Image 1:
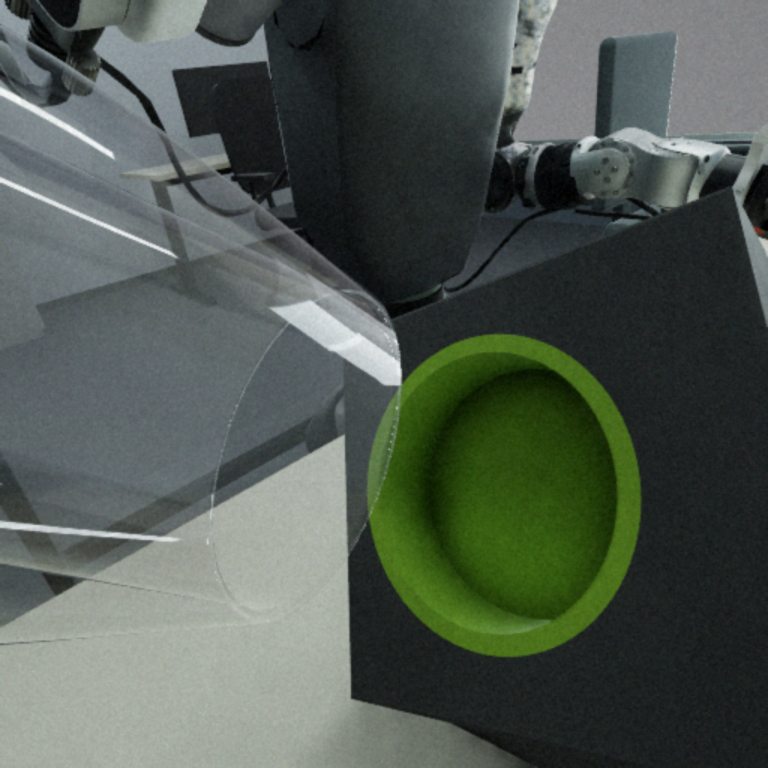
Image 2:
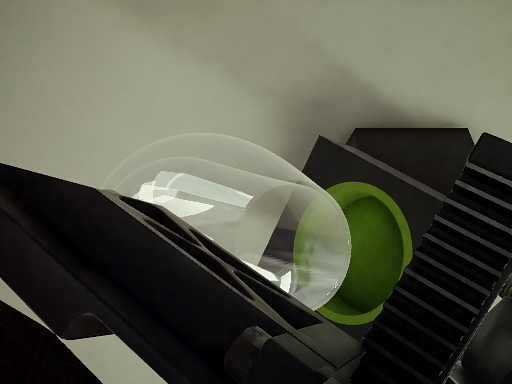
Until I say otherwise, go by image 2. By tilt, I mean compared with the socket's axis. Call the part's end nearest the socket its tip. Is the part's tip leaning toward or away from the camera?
It's leaning away from the camera.
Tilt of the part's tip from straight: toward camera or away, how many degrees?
Away, 13°
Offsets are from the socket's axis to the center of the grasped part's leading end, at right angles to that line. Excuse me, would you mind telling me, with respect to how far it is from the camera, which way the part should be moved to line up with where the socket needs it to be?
Farther from the camera
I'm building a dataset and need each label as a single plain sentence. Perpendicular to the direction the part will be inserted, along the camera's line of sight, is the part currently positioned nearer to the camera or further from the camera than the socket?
It is positioned nearer to the camera.
